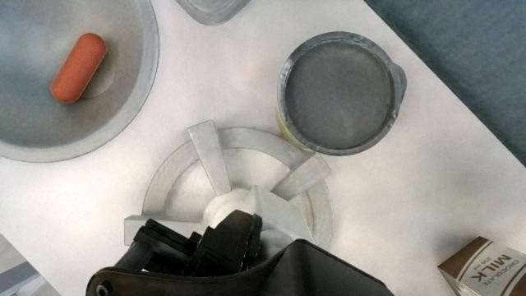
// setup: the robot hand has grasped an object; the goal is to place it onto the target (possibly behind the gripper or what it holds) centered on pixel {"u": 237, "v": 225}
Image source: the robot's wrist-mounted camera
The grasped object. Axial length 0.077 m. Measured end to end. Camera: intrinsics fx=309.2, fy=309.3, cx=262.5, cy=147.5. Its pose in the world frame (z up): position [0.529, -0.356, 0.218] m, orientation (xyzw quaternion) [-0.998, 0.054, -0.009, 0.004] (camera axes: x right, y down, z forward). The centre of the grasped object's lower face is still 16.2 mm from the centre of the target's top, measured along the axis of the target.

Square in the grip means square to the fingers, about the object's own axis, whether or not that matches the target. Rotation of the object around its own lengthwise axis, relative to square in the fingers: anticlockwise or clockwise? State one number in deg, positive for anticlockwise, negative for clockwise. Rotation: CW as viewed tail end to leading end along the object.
0

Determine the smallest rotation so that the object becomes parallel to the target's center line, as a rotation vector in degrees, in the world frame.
[-4, -1, 0]

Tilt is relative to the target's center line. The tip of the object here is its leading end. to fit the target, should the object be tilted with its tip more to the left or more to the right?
right

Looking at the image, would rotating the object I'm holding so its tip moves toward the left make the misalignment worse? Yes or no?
Yes

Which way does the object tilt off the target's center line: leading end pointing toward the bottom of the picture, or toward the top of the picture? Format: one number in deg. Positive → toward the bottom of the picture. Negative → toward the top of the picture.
-4

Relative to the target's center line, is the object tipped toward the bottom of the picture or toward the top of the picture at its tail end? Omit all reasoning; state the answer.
Down

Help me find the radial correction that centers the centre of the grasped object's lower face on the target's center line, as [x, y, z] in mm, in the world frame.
[-18.5, -5.0, 0.0]

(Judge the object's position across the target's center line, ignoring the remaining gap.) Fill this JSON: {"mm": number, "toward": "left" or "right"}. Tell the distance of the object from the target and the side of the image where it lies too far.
{"mm": 18, "toward": "right"}

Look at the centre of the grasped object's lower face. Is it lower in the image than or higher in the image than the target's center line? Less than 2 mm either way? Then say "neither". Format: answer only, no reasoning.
Higher

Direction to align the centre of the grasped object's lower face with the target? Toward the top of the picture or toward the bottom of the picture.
Down

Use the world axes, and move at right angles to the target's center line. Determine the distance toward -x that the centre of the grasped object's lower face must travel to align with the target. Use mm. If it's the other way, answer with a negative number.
18

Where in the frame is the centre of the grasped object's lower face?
(265, 220)

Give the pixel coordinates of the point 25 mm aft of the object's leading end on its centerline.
(267, 234)

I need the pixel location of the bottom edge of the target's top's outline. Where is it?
(237, 252)

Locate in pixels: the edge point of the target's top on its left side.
(210, 225)

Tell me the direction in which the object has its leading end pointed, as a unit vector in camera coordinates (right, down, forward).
[-0.05, -0.06, 1.00]

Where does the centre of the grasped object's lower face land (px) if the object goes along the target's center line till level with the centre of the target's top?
(264, 214)
